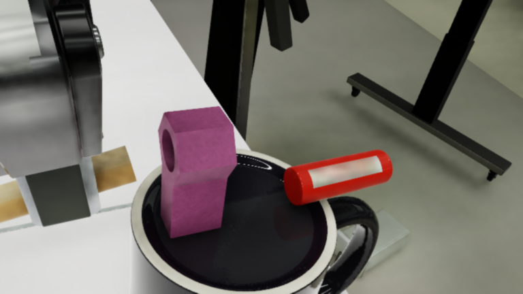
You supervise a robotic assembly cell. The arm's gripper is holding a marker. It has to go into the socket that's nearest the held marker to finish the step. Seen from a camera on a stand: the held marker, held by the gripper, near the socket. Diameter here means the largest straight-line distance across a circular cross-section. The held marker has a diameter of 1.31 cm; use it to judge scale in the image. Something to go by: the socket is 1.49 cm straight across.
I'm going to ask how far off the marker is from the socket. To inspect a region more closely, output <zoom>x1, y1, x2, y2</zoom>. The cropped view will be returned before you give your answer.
<zoom>10, 50, 240, 280</zoom>
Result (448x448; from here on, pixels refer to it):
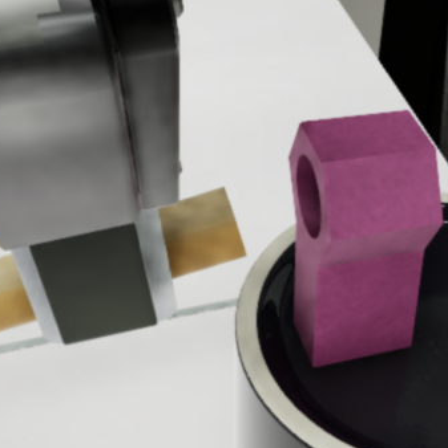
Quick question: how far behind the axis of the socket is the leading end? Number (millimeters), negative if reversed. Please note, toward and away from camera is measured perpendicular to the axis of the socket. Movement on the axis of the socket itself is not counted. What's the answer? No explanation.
8.7
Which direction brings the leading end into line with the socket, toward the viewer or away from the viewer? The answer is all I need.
Toward
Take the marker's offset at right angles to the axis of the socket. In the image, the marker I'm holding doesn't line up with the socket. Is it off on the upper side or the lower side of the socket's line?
lower
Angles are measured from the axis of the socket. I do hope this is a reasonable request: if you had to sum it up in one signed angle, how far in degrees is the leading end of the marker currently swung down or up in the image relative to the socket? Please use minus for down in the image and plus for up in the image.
+9°
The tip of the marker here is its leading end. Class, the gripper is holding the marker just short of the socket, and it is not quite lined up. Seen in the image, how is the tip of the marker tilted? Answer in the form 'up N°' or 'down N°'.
up 9°
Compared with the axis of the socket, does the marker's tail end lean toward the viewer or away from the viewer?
Away
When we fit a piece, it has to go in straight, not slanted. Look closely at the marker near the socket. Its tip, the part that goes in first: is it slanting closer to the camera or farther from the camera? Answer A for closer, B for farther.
A
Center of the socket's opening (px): [308, 196]
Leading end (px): [235, 221]
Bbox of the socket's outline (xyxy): [296, 154, 321, 238]
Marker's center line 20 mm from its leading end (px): [120, 257]
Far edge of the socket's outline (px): [298, 198]
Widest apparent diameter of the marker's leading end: 74 px
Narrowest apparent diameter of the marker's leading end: 1 px
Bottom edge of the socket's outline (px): [314, 238]
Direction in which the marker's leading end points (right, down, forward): [0.91, -0.30, 0.27]
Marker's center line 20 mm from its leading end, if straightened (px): [116, 239]
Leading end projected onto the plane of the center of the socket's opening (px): [298, 211]
